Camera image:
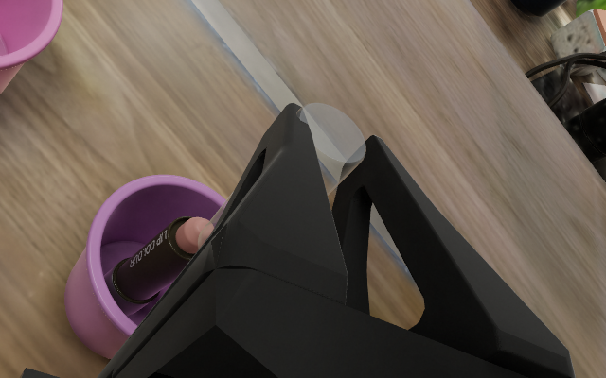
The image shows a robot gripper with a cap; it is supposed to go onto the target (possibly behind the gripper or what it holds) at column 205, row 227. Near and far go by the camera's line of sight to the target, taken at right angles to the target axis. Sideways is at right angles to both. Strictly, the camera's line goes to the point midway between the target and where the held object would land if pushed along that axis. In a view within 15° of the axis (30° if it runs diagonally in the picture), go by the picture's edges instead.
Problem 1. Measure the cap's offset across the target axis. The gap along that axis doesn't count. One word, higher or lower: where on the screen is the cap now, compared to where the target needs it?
lower
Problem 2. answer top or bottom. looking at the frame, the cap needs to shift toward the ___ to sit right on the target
top
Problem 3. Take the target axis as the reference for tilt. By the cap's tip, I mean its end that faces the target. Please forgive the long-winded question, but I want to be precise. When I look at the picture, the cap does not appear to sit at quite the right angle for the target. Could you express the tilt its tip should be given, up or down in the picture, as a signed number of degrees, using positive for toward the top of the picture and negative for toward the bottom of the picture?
+9°
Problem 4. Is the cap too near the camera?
No
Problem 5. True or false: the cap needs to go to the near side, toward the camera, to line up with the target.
True
